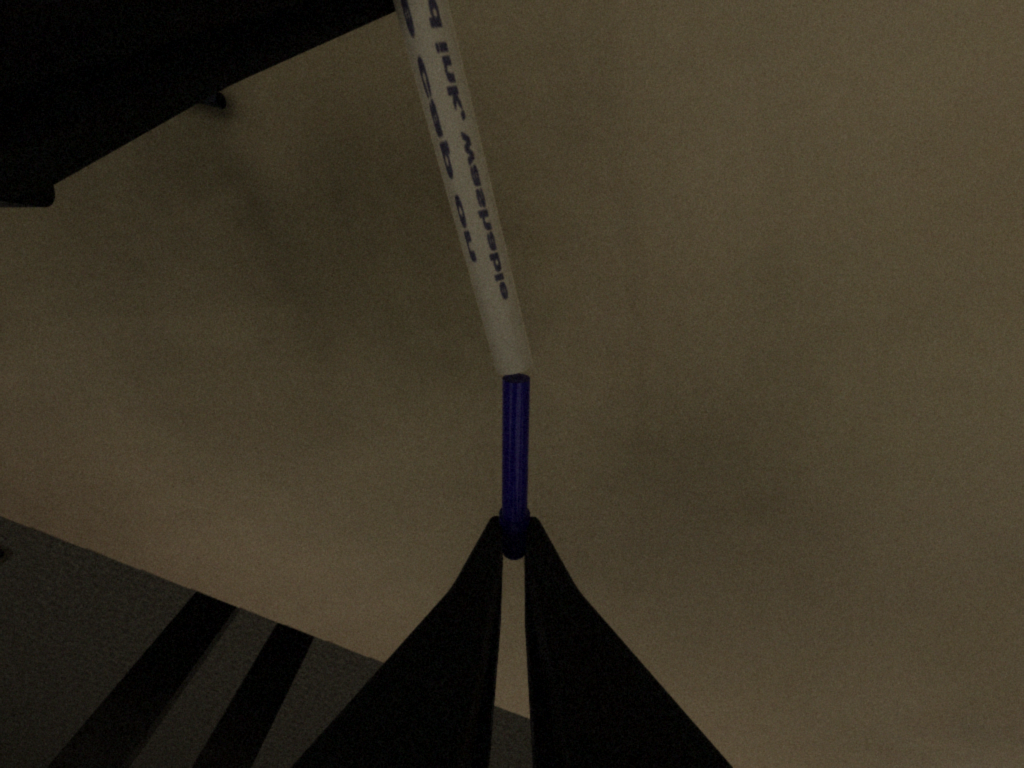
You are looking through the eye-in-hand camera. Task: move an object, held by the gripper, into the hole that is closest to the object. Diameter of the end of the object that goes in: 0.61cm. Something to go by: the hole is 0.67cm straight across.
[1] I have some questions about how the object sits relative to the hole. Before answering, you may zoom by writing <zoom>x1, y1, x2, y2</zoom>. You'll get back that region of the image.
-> <zoom>450, 330, 630, 510</zoom>
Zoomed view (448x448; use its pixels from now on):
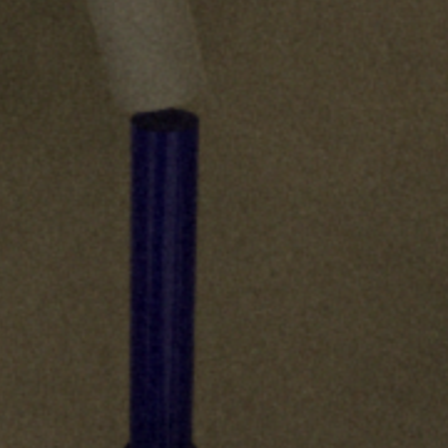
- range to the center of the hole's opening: 8.3 cm
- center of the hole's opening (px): [161, 91]

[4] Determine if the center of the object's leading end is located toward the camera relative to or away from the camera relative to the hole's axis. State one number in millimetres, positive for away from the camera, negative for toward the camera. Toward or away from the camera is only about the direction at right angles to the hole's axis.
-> -1.5
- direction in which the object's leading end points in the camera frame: [0.01, -0.93, -0.38]
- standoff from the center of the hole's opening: 2.0 mm
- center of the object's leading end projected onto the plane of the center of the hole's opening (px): [159, 98]

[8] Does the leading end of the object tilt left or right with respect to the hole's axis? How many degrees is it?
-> right, 14°

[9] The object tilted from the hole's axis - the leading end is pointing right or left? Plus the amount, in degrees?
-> right, 14°
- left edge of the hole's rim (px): [123, 101]

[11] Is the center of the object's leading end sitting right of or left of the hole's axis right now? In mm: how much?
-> left, 0.3 mm
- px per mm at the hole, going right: 11.4
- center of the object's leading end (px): [164, 119]
